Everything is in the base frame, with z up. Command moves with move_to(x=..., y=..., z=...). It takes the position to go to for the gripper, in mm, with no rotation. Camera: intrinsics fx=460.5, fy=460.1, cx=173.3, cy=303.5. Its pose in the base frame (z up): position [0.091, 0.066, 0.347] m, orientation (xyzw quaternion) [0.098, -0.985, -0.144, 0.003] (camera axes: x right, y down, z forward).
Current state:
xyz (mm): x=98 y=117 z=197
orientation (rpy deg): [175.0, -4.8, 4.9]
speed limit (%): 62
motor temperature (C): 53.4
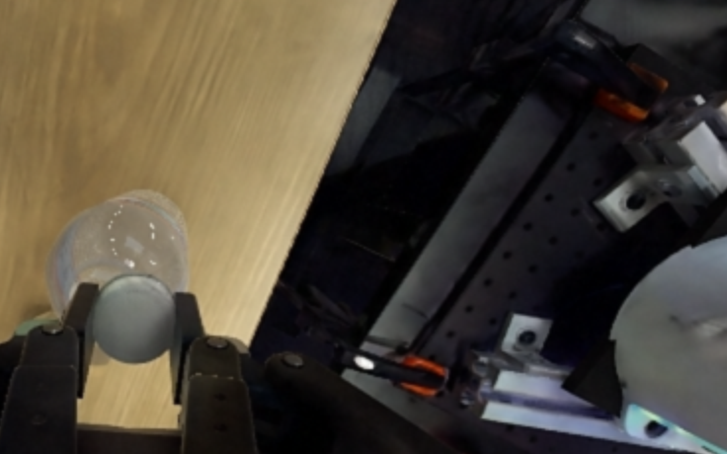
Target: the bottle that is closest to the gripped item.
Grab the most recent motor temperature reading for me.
53.4 C
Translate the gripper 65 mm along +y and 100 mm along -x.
move_to(x=-2, y=182, z=197)
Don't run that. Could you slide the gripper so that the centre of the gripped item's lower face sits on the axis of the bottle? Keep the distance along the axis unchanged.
move_to(x=111, y=119, z=197)
